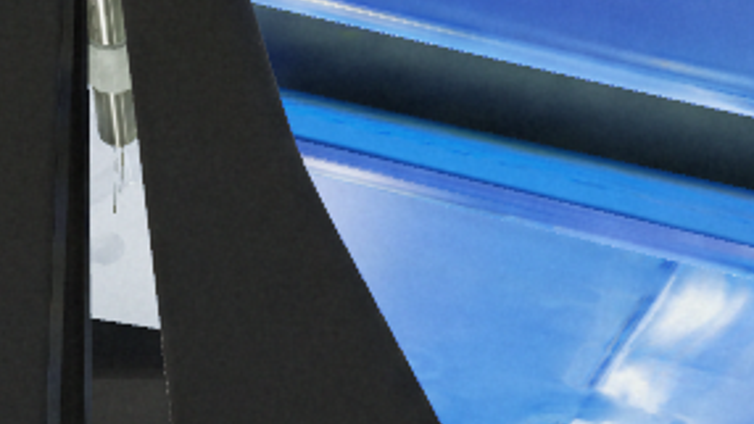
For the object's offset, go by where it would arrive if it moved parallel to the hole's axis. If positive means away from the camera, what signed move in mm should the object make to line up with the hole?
+2.8 mm

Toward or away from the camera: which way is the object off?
Toward the camera

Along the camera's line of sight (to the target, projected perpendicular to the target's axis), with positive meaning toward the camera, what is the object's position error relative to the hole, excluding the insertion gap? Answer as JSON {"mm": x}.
{"mm": 2.8}

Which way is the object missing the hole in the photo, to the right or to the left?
It's missing it to the right.

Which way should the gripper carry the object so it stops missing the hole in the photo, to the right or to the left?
It should carry it to the left.
